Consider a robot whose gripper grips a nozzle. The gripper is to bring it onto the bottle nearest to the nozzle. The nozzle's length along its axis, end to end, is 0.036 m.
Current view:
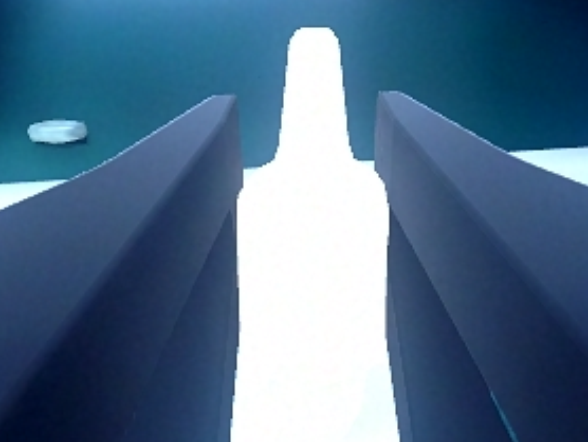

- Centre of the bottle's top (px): (313, 353)
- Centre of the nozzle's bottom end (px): (313, 338)
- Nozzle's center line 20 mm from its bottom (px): (309, 180)
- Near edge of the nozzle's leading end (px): (310, 385)
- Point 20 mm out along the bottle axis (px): (315, 273)
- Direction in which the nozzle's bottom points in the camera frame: [0.01, 0.92, 0.40]
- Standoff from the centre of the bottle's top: 0.4 cm
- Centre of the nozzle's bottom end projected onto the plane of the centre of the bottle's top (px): (313, 353)
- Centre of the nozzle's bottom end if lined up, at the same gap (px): (313, 337)
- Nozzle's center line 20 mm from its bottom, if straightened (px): (315, 251)
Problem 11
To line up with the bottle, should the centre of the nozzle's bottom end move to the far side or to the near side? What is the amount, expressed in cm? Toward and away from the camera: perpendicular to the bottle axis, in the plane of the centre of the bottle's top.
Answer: 0.0 cm
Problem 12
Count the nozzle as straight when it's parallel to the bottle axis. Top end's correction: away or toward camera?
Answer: toward
